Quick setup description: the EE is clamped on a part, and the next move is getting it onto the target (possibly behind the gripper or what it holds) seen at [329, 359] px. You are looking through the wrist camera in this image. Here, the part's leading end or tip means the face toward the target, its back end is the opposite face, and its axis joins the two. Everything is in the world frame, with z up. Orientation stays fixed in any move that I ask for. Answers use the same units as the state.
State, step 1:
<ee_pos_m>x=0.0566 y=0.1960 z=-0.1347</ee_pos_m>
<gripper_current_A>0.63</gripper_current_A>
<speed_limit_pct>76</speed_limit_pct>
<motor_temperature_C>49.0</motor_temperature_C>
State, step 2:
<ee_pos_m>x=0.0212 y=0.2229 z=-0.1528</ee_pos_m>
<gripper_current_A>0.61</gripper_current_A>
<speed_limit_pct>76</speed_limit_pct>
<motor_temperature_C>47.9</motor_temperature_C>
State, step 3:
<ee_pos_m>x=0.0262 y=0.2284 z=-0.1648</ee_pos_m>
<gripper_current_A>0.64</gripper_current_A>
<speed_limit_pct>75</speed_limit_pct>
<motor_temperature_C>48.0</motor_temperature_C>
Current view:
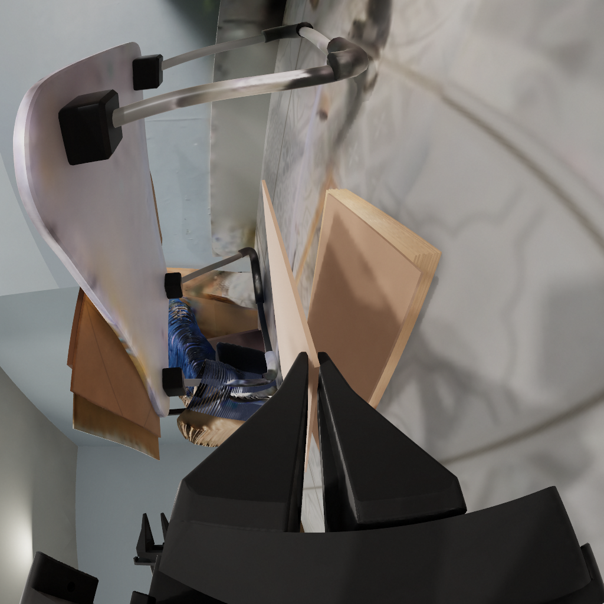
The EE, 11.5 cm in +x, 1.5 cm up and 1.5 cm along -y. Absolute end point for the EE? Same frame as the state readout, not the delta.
x=0.1412 y=0.2134 z=-0.1498

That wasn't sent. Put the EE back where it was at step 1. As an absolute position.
x=0.0566 y=0.1960 z=-0.1347

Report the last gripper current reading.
0.64 A
